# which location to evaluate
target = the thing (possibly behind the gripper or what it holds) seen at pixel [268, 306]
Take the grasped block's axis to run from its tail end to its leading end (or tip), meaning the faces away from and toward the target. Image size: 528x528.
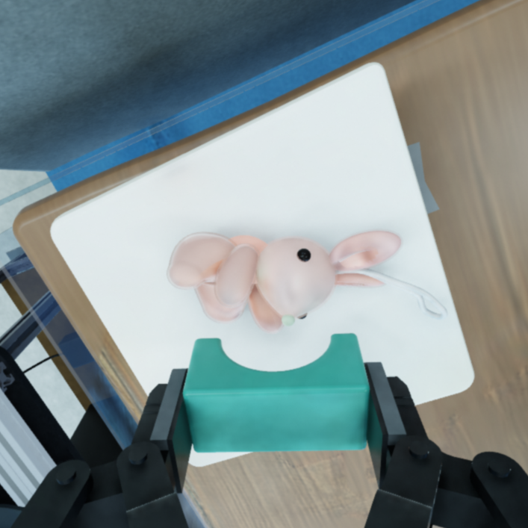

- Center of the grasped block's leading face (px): (276, 364)
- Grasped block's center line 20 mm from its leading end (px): (276, 401)
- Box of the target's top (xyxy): [35, 60, 479, 472]
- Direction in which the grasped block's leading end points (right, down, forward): [0.04, -0.50, 0.87]
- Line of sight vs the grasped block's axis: 40 degrees
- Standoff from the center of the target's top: 32 mm
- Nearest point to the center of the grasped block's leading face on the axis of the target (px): (267, 344)
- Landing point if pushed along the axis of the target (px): (276, 323)
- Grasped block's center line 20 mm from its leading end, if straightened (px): (276, 396)
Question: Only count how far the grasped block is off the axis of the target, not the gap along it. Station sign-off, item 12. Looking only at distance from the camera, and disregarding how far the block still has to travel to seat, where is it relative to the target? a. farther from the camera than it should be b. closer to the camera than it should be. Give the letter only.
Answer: a
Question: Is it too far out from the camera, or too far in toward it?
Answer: Too far out from the camera, 9 mm.
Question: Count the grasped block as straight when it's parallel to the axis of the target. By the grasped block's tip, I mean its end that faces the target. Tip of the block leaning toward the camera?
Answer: Yes
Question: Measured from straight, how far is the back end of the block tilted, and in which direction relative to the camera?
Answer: 7°, away from the camera
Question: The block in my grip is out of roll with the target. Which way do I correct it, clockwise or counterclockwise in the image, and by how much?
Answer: Counterclockwise, by 19°.
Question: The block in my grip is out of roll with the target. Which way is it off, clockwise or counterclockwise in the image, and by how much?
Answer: Clockwise, by 19°.
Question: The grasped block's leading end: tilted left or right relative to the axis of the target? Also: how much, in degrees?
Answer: 1 degree left
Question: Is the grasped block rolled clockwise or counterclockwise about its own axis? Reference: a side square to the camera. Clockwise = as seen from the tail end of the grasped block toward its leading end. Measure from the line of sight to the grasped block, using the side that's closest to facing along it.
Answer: Counterclockwise
